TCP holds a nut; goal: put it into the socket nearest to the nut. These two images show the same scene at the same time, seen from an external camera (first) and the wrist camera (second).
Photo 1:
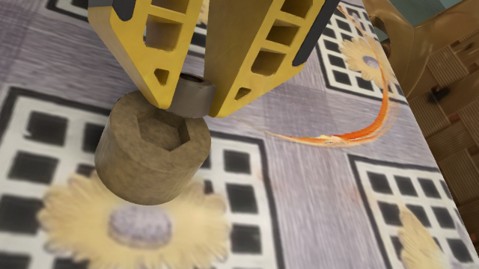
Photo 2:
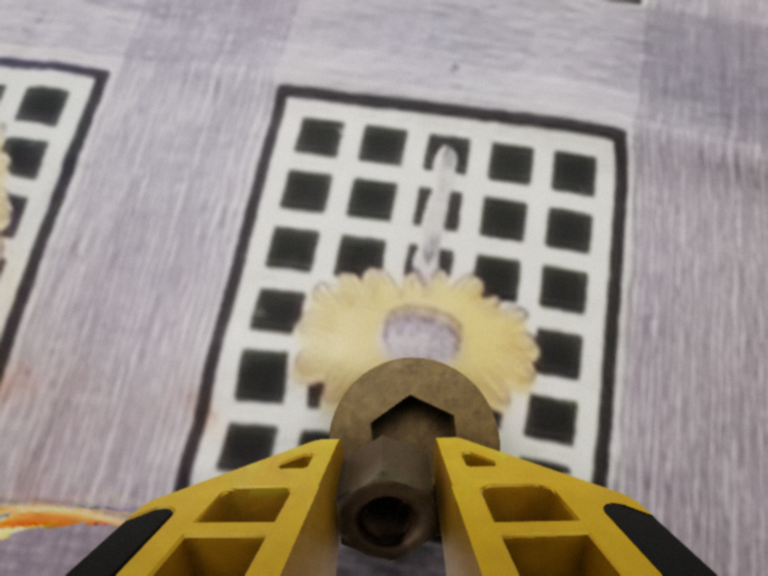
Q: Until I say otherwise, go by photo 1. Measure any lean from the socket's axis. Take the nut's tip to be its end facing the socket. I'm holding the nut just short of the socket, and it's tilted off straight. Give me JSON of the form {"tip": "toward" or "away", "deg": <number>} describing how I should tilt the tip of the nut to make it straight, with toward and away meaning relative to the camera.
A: {"tip": "away", "deg": 25}
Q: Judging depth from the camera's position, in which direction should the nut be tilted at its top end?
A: Toward the camera's position
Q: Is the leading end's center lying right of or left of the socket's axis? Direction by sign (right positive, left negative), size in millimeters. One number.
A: 2.6
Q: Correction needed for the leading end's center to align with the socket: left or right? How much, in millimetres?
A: 2.6 mm left
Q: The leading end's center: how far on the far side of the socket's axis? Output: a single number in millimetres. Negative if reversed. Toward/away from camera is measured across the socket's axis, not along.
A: 8.3
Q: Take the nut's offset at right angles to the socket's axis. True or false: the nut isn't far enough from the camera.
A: False
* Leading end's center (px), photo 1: (181, 109)
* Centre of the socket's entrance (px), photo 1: (163, 127)
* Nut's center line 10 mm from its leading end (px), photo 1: (188, 84)
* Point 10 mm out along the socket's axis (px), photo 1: (173, 110)
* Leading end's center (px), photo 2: (386, 475)
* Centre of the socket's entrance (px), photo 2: (414, 444)
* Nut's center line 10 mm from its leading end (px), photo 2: (386, 509)
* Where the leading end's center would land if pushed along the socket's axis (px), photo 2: (386, 471)
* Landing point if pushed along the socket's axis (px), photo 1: (177, 117)
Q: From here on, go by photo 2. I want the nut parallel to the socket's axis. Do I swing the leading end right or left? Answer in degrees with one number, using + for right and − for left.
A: 0
